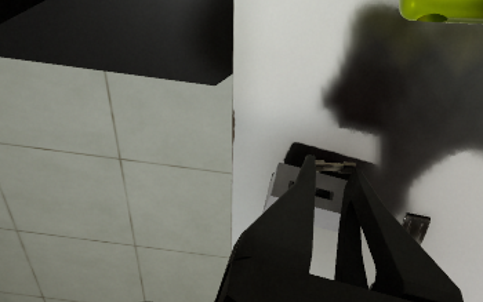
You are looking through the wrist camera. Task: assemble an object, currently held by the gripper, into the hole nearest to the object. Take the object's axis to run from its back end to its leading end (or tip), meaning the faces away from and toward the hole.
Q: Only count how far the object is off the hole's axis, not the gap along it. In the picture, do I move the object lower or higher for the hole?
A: Move it higher in the picture.
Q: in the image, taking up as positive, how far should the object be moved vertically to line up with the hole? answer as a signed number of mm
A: +2.6 mm
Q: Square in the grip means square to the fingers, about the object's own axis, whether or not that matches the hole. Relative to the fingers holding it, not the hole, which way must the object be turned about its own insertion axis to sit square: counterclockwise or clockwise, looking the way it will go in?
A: Clockwise
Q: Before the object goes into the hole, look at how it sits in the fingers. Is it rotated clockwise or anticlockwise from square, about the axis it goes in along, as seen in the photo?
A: It's rotated anticlockwise from square.
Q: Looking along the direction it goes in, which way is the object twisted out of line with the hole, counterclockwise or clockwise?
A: It's twisted 12° counterclockwise out of line.
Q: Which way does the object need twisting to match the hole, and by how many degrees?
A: Clockwise, 12°
